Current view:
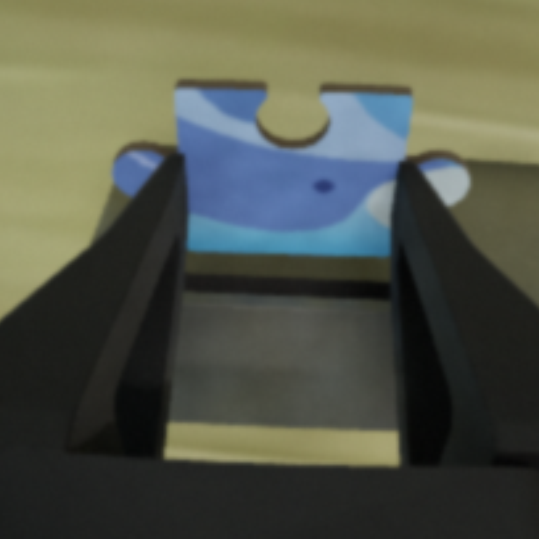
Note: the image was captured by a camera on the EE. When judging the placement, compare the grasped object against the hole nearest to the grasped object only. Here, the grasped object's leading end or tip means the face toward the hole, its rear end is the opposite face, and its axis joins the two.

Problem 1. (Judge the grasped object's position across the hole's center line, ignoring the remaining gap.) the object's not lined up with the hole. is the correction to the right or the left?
to the right

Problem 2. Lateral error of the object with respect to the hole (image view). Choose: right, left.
Left

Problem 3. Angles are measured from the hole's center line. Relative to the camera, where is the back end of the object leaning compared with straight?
Toward the camera

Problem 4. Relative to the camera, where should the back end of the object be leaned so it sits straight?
Away from the camera

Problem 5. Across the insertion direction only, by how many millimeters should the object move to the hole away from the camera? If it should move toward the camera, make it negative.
-1.7 mm

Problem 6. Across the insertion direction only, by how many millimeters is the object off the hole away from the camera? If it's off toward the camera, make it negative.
+1.7 mm
